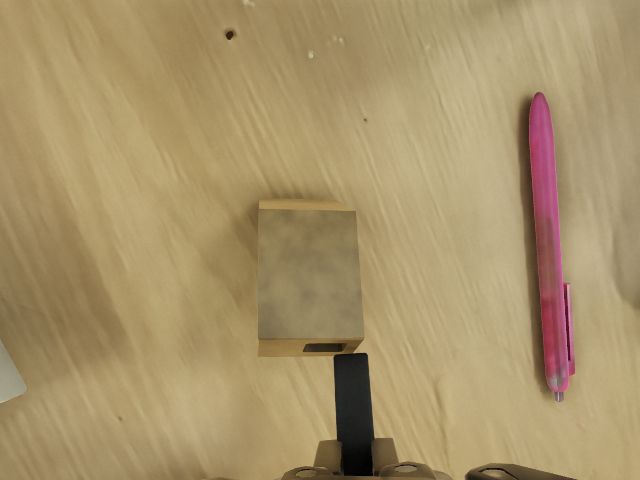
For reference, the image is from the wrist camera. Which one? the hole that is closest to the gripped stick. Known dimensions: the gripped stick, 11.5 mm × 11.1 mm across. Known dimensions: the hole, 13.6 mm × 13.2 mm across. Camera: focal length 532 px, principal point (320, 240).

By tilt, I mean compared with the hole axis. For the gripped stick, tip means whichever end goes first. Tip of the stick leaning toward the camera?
No
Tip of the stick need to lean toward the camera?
Yes
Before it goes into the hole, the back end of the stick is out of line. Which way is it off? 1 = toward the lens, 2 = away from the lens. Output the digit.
1
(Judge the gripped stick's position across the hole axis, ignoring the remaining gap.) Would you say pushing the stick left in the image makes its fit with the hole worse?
No
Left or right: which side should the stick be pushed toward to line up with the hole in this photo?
left
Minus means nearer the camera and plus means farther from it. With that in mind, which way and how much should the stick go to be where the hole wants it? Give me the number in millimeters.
-4.9 mm
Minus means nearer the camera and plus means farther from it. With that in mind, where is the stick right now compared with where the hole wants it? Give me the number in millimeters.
+4.9 mm
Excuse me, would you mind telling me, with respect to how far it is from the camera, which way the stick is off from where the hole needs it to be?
Too far from the camera
